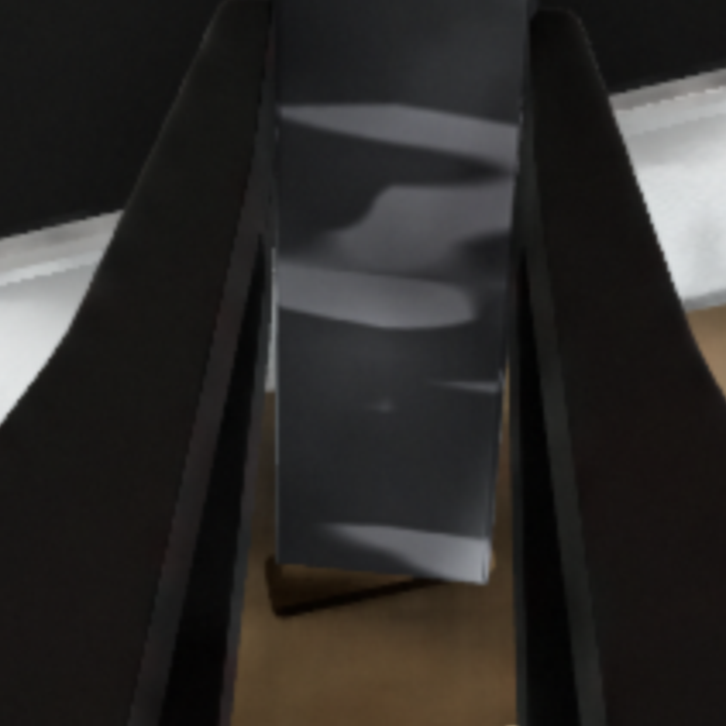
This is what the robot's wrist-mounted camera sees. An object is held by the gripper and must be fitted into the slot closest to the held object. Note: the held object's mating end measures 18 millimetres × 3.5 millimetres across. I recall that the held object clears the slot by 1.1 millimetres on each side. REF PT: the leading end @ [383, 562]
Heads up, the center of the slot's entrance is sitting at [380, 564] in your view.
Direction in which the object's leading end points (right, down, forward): [-0.09, 0.77, 0.63]
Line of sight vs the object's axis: 40.4 degrees
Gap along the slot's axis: 0.0092 m
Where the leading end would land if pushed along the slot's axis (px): [381, 592]
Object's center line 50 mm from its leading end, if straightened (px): [400, 325]
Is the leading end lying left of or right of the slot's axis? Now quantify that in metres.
Right, 0.0003 m
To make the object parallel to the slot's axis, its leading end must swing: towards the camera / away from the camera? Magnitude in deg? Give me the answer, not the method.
Away, 23.5 degrees
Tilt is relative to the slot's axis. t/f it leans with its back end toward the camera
false
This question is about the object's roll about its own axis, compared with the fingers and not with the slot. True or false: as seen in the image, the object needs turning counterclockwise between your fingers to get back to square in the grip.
True
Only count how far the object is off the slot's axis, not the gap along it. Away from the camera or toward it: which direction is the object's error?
Toward the camera.
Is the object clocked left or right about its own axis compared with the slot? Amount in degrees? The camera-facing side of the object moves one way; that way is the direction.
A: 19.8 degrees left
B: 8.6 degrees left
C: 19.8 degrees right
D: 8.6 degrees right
A
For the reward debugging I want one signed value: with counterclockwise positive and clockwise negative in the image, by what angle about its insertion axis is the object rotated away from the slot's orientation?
-19.8°
